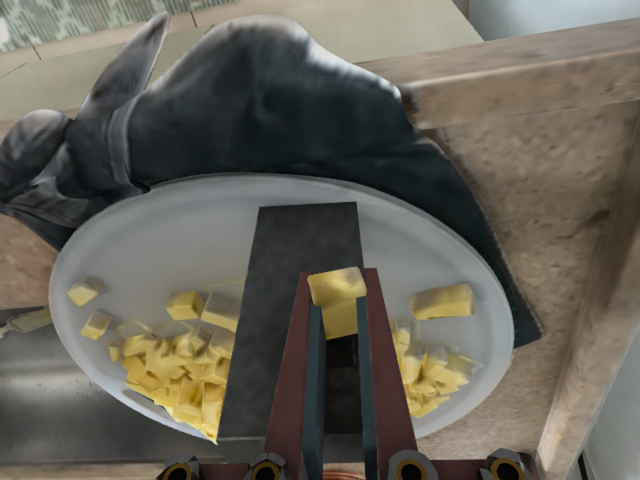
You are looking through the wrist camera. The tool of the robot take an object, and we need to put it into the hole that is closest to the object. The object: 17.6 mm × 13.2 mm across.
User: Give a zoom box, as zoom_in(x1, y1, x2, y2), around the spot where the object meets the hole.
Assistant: zoom_in(270, 270, 420, 420)
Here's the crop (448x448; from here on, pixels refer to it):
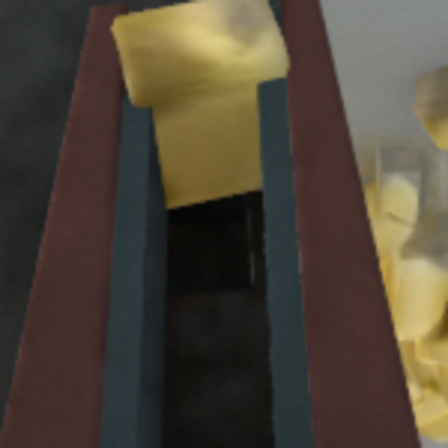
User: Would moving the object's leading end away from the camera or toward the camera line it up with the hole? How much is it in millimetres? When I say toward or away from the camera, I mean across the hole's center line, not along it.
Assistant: Toward, 4 mm
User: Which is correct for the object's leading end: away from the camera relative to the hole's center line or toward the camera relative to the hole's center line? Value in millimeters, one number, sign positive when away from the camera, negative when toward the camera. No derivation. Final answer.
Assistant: +4
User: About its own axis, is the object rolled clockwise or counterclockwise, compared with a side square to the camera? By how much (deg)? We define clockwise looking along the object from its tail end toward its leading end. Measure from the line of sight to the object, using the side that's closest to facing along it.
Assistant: Counterclockwise, 12 degrees
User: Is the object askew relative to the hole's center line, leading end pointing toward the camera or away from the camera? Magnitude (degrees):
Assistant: 0 degrees
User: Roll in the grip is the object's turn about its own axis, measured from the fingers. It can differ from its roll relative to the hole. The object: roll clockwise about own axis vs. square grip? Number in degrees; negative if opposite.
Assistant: -14
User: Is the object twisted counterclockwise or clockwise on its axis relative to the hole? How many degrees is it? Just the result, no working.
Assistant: Counterclockwise, 12 degrees
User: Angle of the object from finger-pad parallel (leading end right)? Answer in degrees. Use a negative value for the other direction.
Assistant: -2
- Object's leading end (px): (206, 156)
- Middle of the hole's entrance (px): (157, 228)
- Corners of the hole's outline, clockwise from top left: (68, 172), (245, 164), (255, 290), (61, 297)
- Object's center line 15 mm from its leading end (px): (202, 69)
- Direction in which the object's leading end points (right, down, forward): [0.06, 0.76, 0.65]
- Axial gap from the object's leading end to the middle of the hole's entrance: 7 mm
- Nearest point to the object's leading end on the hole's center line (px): (153, 190)
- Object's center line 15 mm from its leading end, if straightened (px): (201, 69)
